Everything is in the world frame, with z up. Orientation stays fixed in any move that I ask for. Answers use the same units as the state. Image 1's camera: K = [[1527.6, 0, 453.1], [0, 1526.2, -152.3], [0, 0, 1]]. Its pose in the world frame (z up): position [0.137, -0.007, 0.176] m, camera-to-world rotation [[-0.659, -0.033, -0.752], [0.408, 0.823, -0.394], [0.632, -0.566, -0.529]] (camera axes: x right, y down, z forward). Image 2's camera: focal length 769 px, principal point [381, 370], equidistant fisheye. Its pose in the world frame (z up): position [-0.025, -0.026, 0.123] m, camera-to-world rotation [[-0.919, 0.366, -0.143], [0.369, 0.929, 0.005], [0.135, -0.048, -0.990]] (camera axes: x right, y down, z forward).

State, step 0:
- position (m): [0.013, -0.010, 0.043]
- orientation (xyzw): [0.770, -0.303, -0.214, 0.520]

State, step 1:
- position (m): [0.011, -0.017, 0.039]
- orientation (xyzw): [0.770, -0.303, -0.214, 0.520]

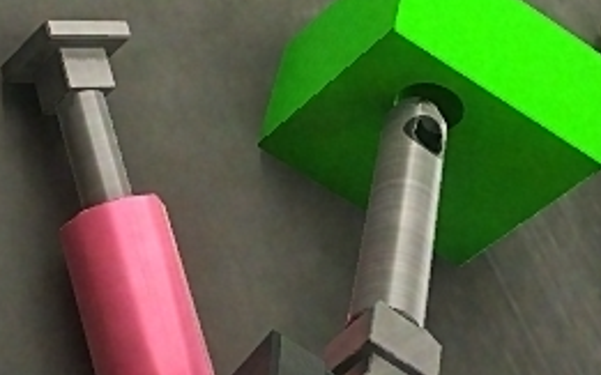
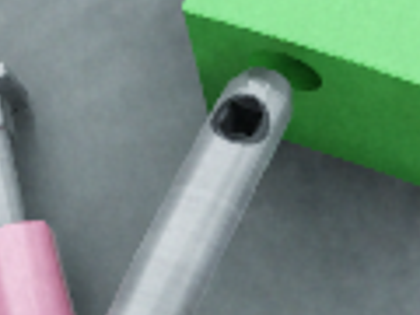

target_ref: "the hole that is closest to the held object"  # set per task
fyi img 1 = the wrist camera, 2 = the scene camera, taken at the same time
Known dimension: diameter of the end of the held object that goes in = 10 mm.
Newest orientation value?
[0.770, -0.303, -0.214, 0.520]
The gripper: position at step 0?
[0.013, -0.010, 0.043]
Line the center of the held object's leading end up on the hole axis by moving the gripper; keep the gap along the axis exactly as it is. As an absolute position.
[0.010, -0.016, 0.040]
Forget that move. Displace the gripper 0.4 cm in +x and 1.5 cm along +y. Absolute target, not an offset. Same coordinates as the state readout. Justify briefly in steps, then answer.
Now at [0.011, -0.017, 0.039]
Move by [0.004, 0.015, 0.000]
x: 0.011 + 0.004 = 0.015
y: -0.017 + 0.015 = -0.002
z: 0.039 + 0.000 = 0.039
Final answer: [0.015, -0.002, 0.039]
